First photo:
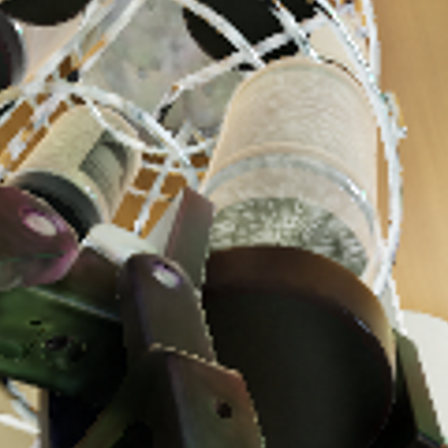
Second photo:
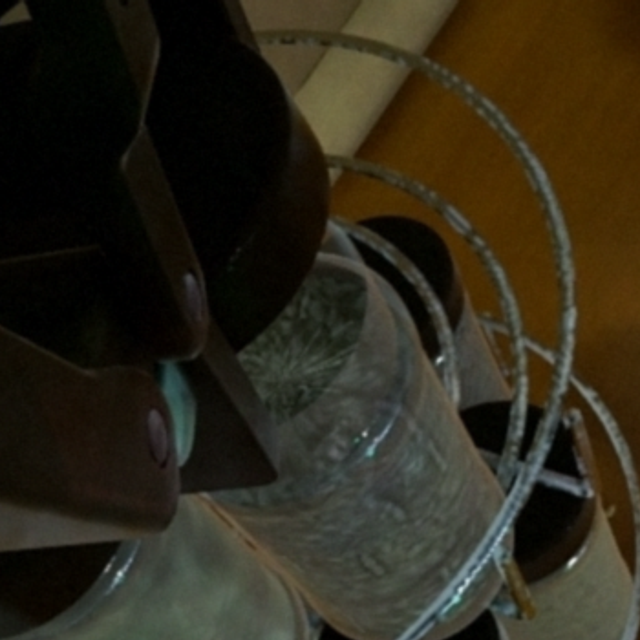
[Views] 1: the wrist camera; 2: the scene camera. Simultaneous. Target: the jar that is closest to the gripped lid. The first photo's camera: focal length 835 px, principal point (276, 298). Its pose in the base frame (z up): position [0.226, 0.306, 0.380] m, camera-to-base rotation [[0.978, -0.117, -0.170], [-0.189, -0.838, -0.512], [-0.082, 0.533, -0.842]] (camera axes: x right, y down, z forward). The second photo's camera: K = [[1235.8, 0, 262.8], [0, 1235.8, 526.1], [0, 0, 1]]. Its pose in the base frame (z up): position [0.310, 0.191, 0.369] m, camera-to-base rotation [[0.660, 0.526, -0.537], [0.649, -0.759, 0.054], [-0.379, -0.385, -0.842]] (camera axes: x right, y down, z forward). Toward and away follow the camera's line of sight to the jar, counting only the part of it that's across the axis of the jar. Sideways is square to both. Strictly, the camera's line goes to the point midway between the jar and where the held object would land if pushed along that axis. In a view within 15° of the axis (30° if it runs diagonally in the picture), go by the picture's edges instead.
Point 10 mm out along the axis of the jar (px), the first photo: (277, 272)
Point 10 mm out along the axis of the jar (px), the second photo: (247, 336)
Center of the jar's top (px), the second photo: (272, 370)
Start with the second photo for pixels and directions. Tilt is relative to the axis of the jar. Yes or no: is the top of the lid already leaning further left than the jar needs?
yes
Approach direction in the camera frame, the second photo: [0.38, 0.38, 0.84]
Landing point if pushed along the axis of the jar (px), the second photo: (274, 375)
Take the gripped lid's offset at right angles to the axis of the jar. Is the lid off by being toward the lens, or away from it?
Toward the lens, 1.0 mm.
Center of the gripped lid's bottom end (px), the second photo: (168, 237)
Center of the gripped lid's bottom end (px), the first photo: (271, 346)
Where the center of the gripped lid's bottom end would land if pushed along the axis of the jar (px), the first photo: (285, 251)
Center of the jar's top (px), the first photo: (281, 249)
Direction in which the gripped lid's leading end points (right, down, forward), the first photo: [0.09, -0.57, 0.82]
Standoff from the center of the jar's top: 36.2 mm
